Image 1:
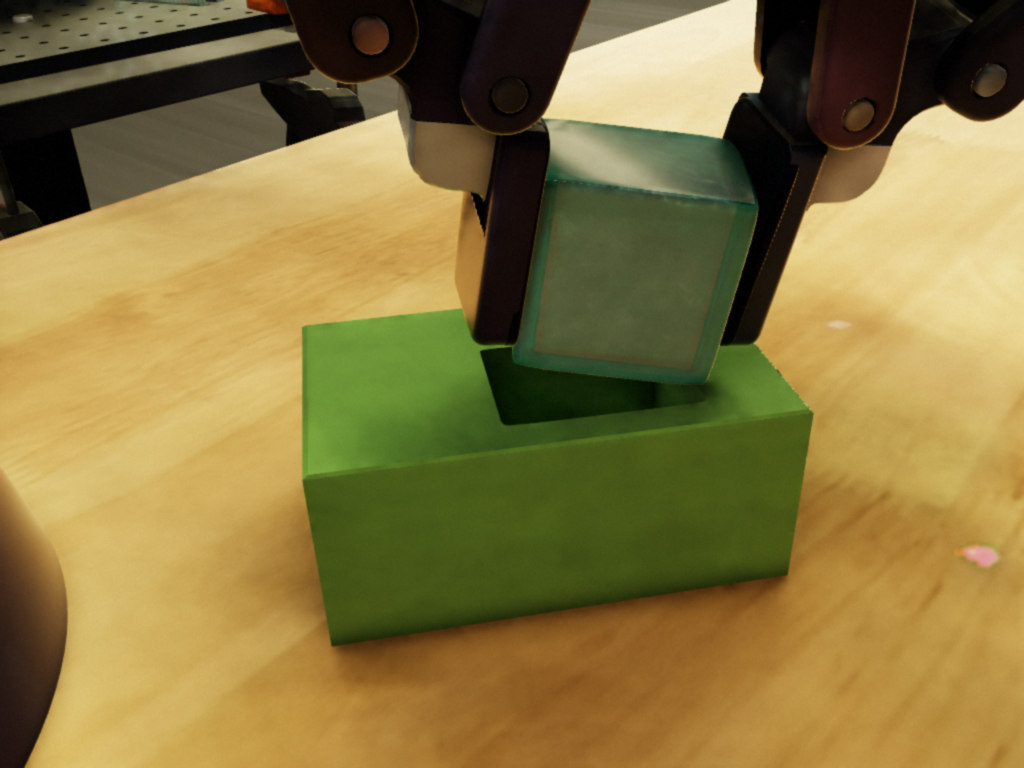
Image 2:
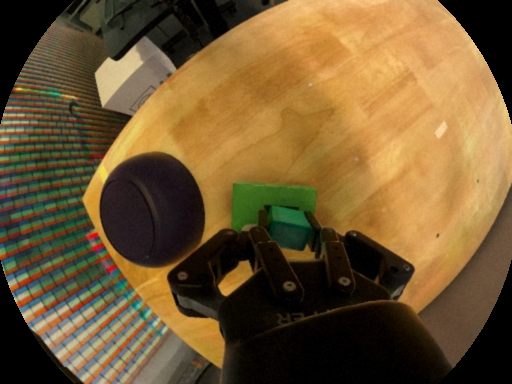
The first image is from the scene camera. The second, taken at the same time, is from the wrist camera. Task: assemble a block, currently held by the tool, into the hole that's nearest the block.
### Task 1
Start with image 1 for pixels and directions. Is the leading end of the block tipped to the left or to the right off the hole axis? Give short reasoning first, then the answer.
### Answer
Leading end at (603, 335)
30 mm back along its center line: (637, 180)
If it were straight, that would be at (607, 170)
The difference has a component of 30.0 px to the right
At about 6.36 px/mm, that's 30.0 / 6.36 = 4.7 mm
Its tail end leans asin(4.7 / 30) = 9° that way, so its leading end points to the left
So: left

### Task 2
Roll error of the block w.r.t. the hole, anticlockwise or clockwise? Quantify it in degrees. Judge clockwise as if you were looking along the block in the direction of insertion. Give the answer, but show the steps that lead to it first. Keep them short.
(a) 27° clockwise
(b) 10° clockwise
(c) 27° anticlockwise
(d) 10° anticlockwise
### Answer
Across its leading end, its midline runs from (510, 326) to (695, 344)
Matched to the hole, that would run from (512, 336) to (691, 334)
So it's rolled about 10° clockwise
So: b

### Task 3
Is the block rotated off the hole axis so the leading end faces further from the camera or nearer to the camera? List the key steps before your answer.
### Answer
If it were straight, the block would be seen about 62° from end-on
It's seen about 56° from end-on
Its tail end leans 62 - 56 = 6° nearer to the camera, so its leading end points further from the camera
So: further

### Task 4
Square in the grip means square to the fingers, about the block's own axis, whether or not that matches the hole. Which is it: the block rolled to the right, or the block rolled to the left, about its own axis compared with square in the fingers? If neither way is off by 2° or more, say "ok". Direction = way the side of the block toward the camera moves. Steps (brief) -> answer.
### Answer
Across its leading end, its midline runs from (510, 326) to (695, 344)
Square in the fingers, that would run from (512, 336) to (690, 334)
So it's rolled about 11° to the left
So: left

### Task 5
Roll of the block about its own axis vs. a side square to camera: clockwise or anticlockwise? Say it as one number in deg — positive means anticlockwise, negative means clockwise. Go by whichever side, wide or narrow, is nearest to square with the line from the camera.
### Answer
11

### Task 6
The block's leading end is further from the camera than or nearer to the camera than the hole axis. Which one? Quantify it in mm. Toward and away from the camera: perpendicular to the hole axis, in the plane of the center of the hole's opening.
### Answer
further, 2.1 mm

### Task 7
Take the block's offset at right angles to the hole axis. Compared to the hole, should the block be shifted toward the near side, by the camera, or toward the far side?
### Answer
Toward the near side, 2.1 mm.
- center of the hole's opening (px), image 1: (587, 374)
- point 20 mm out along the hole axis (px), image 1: (588, 271)
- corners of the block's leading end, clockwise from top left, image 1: (511, 287), (685, 305), (706, 388), (510, 370)
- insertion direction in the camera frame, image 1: [0.03, 0.85, 0.52]
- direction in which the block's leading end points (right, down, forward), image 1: [-0.12, 0.78, 0.62]
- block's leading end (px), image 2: (283, 219)
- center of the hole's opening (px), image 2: (280, 218)
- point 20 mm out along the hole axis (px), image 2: (280, 224)
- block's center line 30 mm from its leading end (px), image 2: (288, 235)
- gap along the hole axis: 6.8 mm
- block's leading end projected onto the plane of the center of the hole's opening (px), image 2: (283, 217)
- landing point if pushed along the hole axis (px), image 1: (602, 368)

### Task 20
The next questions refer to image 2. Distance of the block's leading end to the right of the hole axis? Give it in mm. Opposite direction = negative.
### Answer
3.4

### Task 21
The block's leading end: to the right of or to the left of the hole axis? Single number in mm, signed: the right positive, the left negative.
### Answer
3.4
